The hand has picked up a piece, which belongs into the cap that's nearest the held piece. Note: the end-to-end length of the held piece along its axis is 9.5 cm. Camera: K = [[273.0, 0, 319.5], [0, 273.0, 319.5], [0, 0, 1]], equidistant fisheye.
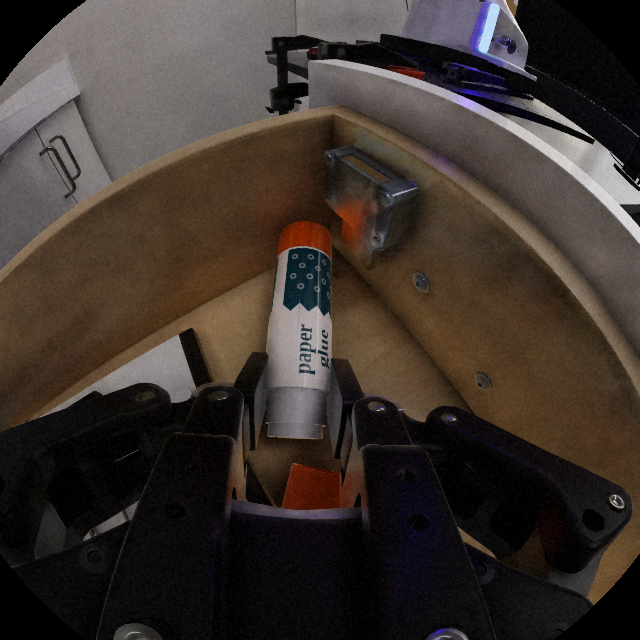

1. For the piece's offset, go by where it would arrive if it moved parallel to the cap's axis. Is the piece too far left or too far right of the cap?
left
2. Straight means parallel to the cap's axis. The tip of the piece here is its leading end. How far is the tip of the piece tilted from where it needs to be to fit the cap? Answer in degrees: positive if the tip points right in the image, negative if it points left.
+13°
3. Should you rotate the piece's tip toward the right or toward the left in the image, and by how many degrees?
Toward the left, 13°
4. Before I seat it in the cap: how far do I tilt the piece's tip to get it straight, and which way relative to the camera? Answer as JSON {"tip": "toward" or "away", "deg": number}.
{"tip": "toward", "deg": 3}
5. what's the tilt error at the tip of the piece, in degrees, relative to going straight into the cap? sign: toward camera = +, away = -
-3°
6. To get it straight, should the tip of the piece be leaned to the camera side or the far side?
Lean it 3° to the camera side.
